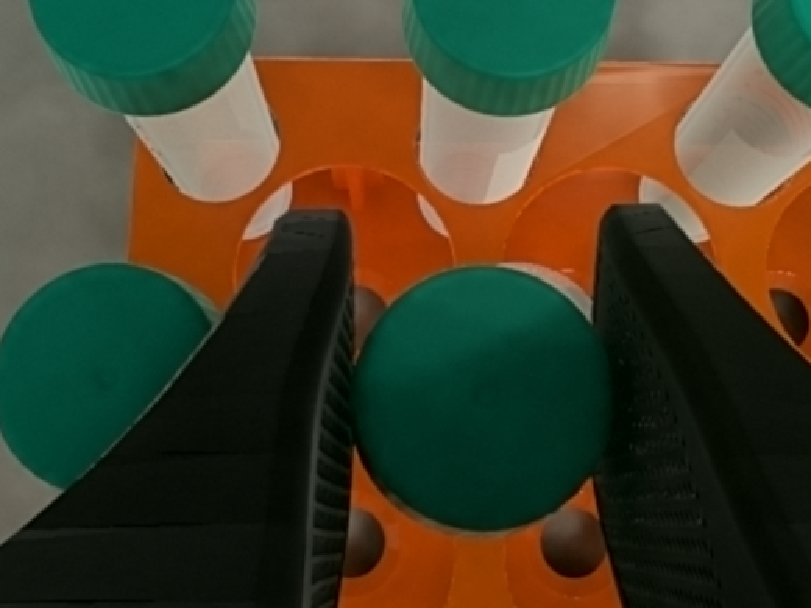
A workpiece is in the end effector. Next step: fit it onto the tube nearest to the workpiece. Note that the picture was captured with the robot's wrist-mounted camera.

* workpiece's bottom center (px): (477, 403)
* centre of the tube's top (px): (518, 355)
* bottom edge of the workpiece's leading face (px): (478, 538)
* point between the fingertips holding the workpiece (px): (470, 285)
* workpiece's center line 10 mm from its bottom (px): (483, 394)
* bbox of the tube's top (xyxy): [424, 263, 609, 453]
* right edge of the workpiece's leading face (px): (605, 403)
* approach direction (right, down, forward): [-0.03, 0.29, 0.96]
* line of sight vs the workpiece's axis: 5°
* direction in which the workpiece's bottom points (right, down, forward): [-0.02, 0.29, 0.96]
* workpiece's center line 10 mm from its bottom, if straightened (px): (484, 394)
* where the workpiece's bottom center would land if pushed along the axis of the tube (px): (473, 407)
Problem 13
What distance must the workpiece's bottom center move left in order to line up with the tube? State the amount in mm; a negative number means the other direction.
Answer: -4
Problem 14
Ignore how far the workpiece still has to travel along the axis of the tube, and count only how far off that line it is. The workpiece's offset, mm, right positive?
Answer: -4 mm
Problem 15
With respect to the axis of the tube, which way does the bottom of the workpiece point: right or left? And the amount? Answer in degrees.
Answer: 0°
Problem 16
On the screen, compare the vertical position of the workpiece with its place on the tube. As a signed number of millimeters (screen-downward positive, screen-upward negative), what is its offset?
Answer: +4 mm
